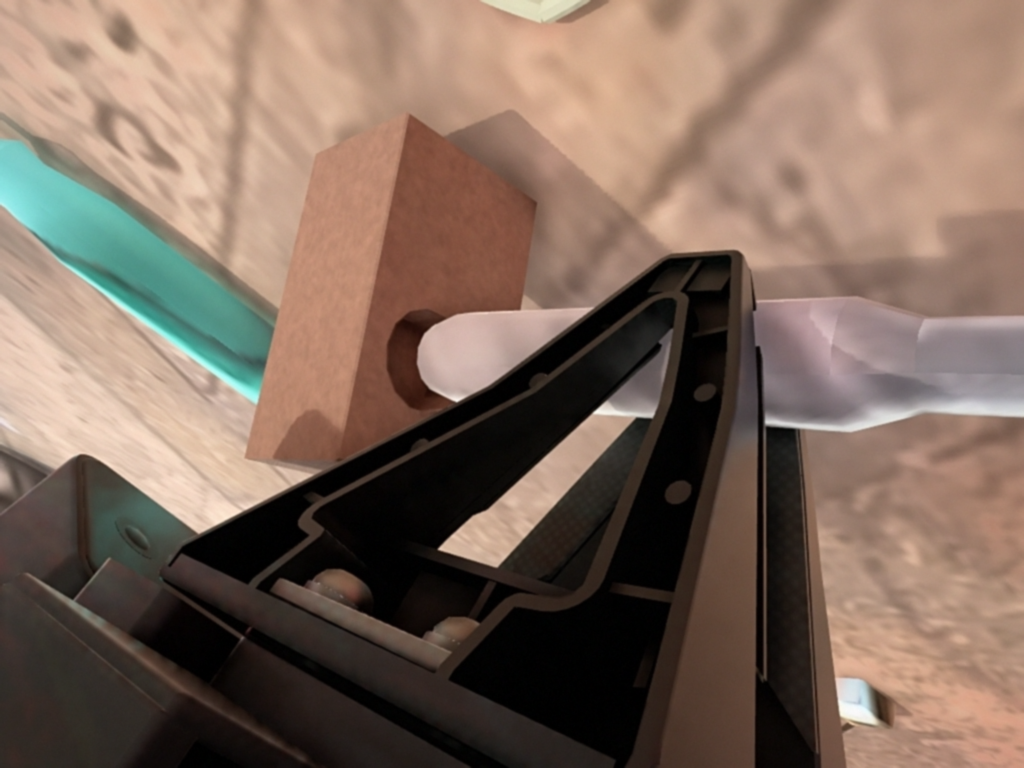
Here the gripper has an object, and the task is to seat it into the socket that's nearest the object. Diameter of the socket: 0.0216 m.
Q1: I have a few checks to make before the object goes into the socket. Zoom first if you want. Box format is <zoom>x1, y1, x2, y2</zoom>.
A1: <zoom>360, 280, 530, 450</zoom>
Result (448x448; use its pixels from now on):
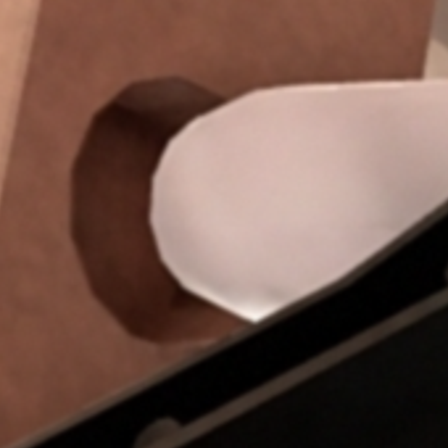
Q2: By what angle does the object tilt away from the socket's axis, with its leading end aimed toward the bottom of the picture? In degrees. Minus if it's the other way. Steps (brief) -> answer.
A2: Leading end at (219, 206)
10 mm back along its center line: (314, 208)
If it were straight, that would be at (312, 195)
The difference has a component of 12.2 px toward the bottom of the picture
At about 13.75 px/mm, that's 12.2 / 13.75 = 0.9 mm
Its rear end leans asin(0.9 / 10) = 5° that way, so its leading end points toward the top of the picture
Final answer: -5
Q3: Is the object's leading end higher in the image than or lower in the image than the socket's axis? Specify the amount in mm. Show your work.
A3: Leading end at (219, 206), socket at (177, 212)
Gap along the axis ≈ 5.4 mm
Pushed straight in, it lands at (172, 212)
Its miss has a component of 0.8 px toward the top of the picture
Scale that way ≈ 12.83 px/mm
Offset = 0.8 / 12.83 = 0.1 mm
Final answer: Higher, 0.1 mm
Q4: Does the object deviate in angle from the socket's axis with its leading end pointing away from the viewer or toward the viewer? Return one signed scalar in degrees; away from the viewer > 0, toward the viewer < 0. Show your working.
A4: If it were straight, the object would be seen about 43° from end-on
It's seen about 43° from end-on
Its rear end leans 43 - 43 = 0°
Final answer: 0
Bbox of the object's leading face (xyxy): [146, 111, 287, 301]
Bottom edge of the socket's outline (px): (193, 349)
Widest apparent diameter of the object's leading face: 191 px
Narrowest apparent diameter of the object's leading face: 140 px
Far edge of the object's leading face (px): (288, 198)
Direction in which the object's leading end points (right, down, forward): [-0.75, -0.03, 0.66]
